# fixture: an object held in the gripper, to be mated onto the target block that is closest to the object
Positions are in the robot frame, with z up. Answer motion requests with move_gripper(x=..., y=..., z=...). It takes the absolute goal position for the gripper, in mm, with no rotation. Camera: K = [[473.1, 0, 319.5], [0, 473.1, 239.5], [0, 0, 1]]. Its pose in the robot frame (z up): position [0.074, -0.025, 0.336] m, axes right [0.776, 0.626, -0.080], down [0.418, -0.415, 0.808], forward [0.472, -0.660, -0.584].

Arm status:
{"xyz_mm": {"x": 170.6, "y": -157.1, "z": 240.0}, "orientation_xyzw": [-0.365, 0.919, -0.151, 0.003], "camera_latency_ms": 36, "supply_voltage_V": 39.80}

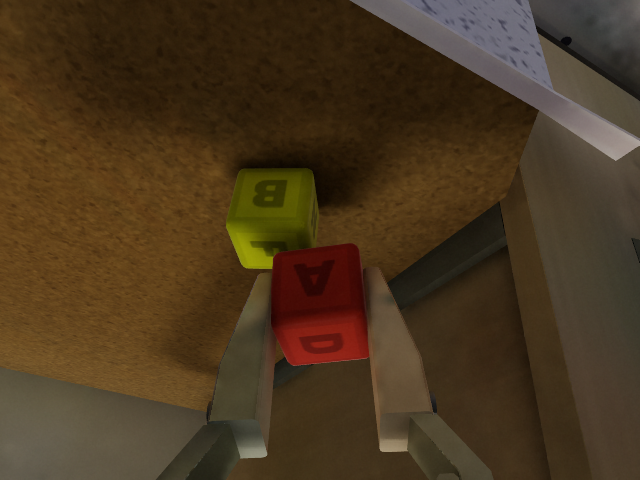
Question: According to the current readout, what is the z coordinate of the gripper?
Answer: 240.0 mm
